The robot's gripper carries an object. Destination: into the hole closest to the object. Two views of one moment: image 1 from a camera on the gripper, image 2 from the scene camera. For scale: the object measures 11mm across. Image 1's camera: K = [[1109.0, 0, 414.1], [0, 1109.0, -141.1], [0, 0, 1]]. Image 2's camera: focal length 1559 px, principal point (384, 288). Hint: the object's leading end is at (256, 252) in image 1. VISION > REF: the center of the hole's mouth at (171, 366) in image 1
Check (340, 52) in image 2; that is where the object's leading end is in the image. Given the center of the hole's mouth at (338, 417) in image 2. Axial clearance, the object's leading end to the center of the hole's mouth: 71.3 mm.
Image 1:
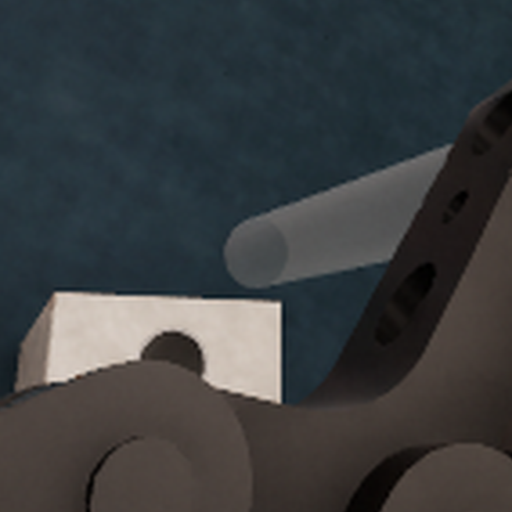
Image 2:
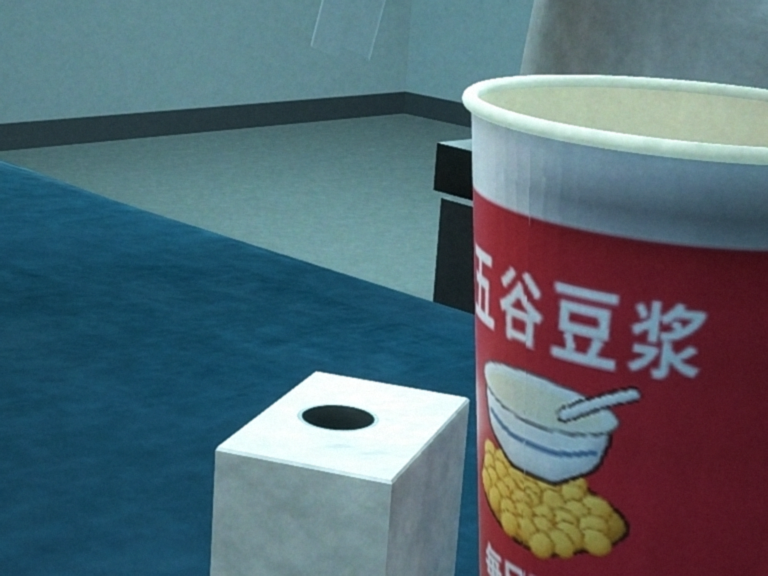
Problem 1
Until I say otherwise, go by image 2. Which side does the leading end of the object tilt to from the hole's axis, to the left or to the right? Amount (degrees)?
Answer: Left, 11°
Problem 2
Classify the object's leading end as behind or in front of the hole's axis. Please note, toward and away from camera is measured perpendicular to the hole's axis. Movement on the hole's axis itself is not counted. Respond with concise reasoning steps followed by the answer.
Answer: Image 2: leading end at (340, 52), hole at (338, 417)
Image 1: leading end at (256, 252), hole at (171, 366)
Let g be the gap along the axis, d the offset away from image 2's camera, and s the offset to the right in image 2
s ≈ -3.9 mm
In image 2 it looks 66.0 mm out along the axis: 0.94 g + 0.34 d = 66.0
In image 1 it looks 20.8 mm out along the axis: 0.31 g + 0.88 d - 0.35 s = 20.8
Solving: g = 71.3 mm, d = -3.0 mm
Final answer: In front
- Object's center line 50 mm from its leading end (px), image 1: (378, 217)
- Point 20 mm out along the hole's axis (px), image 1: (196, 344)
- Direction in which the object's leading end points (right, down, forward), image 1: [-0.44, 0.38, 0.81]
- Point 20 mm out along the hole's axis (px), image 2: (344, 319)
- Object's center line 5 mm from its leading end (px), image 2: (347, 25)
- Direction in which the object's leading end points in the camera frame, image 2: [-0.26, 0.92, 0.29]
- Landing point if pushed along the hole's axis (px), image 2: (317, 421)
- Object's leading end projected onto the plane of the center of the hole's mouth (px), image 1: (154, 352)
